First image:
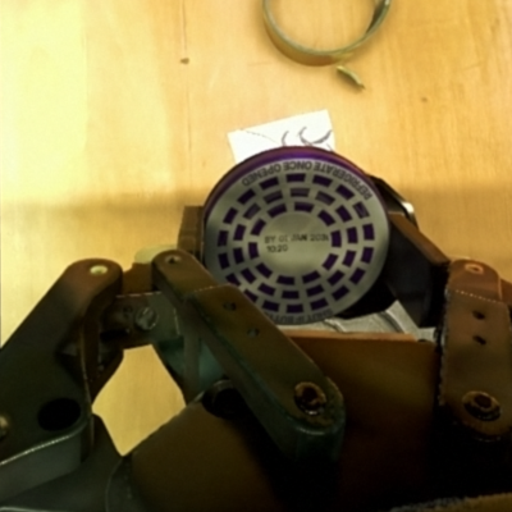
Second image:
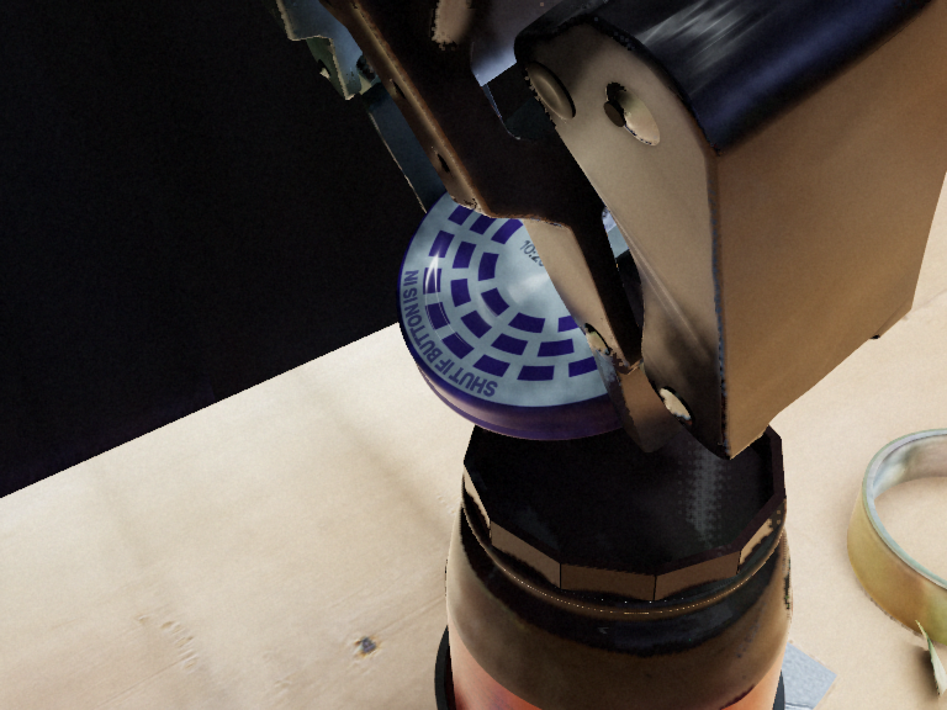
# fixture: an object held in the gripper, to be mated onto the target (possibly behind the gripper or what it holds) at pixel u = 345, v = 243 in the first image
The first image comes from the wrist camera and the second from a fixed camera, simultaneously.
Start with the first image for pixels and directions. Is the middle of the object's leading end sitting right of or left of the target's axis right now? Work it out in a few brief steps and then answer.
Leading end at (291, 234), target at (345, 243)
Gap along the axis ≈ 23.9 mm
Pushed straight on, it lands at (289, 232)
Its miss has a component of 55.7 px left
Scale that way ≈ 2.54 px/mm
Offset = 55.7 / 2.54 = 21.9 mm
Answer: left
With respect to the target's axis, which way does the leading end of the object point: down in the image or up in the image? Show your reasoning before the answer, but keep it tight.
Leading end at (291, 234)
10 mm back along its center line: (295, 247)
If it were straight, that would be at (292, 235)
The difference has a component of 12.5 px down in the image
At about 3.01 px/mm, that's 12.5 / 3.01 = 4.2 mm
Its tail end leans asin(4.2 / 10) = 25° that way, so its leading end points up in the image
Answer: up
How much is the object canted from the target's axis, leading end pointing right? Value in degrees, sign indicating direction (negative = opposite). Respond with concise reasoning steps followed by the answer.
Leading end at (291, 234)
10 mm back along its center line: (295, 247)
If it were straight, that would be at (292, 235)
The difference has a component of 3.7 px right
At about 3.03 px/mm, that's 3.7 / 3.03 = 1.2 mm
Its tail end leans asin(1.2 / 10) = 7° that way, so its leading end points left
Answer: -7
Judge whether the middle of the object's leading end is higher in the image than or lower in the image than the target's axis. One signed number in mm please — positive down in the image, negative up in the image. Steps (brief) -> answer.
Leading end at (291, 234), target at (345, 243)
Gap along the axis ≈ 23.9 mm
Pushed straight on, it lands at (289, 232)
Its miss has a component of 10.9 px up in the image
Scale that way ≈ 2.5 px/mm
Offset = 10.9 / 2.5 = 4.4 mm
Answer: -4.4
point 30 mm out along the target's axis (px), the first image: (358, 248)
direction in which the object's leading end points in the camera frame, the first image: [0.00, -0.34, 0.94]
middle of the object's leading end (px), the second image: (570, 284)
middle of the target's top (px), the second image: (623, 449)
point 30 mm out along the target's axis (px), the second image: (631, 318)
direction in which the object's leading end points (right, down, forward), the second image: [0.32, 0.51, 0.80]
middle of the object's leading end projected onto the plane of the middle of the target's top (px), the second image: (569, 382)
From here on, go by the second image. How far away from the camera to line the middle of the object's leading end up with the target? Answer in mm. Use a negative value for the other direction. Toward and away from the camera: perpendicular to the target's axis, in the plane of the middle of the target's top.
-19.5
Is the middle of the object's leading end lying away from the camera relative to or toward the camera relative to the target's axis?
away
